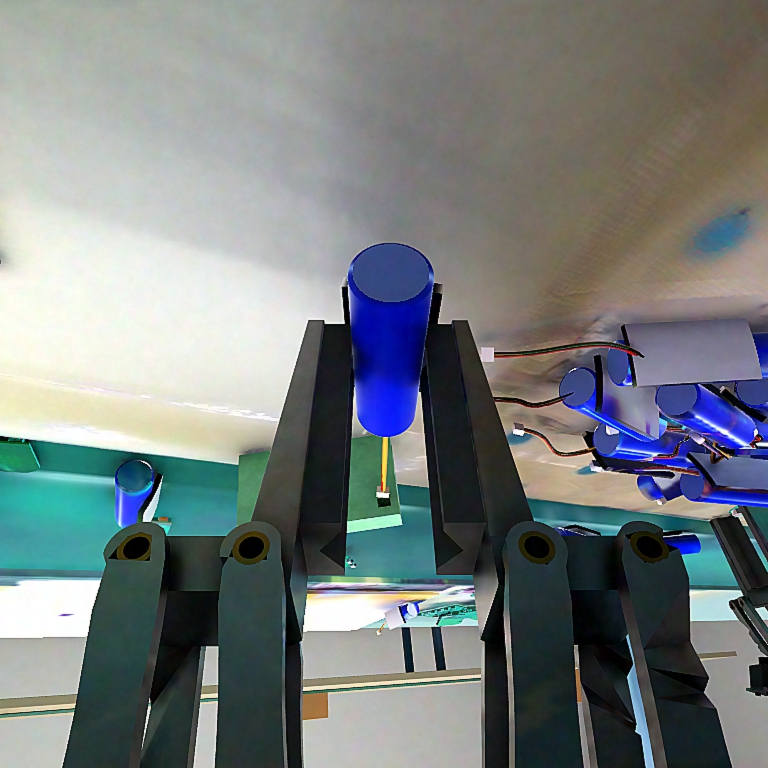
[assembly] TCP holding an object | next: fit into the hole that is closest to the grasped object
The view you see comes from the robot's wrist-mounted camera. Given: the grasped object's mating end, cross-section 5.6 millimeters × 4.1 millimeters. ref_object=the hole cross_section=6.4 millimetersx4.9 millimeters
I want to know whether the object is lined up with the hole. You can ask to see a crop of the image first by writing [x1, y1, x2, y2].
[330, 450, 430, 550]
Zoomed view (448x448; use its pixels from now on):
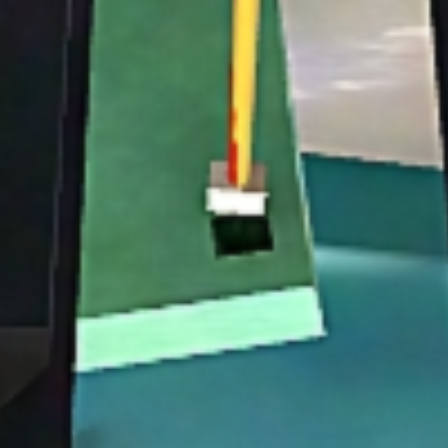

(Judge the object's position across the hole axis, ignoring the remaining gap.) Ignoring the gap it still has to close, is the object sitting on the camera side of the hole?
Yes

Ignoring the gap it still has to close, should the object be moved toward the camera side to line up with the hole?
No

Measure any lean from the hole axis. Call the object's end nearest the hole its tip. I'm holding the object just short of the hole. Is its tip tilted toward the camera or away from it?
Away from the camera.

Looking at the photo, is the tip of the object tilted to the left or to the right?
To the left.

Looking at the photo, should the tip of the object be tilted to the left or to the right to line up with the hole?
To the right.

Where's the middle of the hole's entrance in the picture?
(241, 232)

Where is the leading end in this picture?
(237, 196)

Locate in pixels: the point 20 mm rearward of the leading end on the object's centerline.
(239, 127)

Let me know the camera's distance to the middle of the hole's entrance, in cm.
26.7 cm

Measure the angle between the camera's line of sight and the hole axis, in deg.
20

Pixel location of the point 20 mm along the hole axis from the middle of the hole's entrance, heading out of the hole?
(222, 168)

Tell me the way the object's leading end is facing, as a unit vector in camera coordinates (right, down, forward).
[-0.01, 0.51, 0.86]

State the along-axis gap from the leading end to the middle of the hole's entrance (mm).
20.0

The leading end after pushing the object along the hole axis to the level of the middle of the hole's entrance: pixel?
(255, 259)
